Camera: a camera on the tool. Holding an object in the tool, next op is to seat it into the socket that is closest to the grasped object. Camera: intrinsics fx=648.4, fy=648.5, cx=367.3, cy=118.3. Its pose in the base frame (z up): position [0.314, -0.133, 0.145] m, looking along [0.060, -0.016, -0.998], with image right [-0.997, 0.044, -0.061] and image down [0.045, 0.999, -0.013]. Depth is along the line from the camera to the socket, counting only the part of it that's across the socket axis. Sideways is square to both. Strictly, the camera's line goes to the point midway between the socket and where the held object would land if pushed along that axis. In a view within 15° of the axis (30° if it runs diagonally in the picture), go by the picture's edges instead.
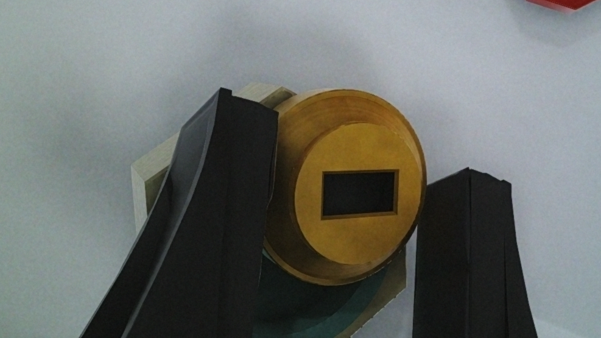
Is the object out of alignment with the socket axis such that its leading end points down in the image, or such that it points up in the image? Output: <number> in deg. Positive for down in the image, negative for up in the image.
+2

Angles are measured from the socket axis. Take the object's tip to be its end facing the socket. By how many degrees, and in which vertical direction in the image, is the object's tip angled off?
2° down

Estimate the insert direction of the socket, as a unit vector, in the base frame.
[0.50, -0.13, -0.86]

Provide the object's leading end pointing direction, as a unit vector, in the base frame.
[0.52, -0.10, -0.85]

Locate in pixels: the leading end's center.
(327, 181)

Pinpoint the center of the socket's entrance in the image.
(290, 240)

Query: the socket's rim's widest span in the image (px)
199 px

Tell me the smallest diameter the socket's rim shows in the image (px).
175 px

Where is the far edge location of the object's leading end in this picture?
(394, 224)

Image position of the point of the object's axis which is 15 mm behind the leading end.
(356, 192)

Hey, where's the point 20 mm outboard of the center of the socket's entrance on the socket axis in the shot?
(325, 266)

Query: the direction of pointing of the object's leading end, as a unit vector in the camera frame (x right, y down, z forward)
[-0.47, -0.06, 0.88]

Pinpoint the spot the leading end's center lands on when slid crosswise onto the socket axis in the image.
(293, 242)

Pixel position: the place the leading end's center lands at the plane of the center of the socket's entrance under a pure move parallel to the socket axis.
(323, 180)

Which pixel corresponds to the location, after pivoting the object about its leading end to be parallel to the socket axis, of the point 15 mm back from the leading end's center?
(355, 194)
